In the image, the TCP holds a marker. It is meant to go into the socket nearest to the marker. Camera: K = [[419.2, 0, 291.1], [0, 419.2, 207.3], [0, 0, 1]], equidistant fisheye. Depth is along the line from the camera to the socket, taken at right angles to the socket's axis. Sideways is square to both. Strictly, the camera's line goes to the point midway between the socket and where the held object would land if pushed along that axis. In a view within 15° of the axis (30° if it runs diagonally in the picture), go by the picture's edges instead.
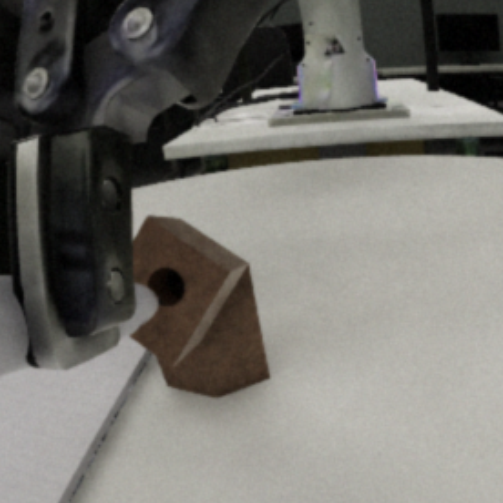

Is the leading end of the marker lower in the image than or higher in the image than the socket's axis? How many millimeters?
Lower, 3 mm

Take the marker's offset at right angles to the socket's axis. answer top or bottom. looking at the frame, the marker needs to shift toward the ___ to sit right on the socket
top

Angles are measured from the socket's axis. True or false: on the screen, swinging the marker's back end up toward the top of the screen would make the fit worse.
True
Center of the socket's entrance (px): (166,287)
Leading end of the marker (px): (157,300)
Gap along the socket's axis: 11 mm
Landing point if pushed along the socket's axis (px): (168,295)
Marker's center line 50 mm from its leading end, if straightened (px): (73,334)
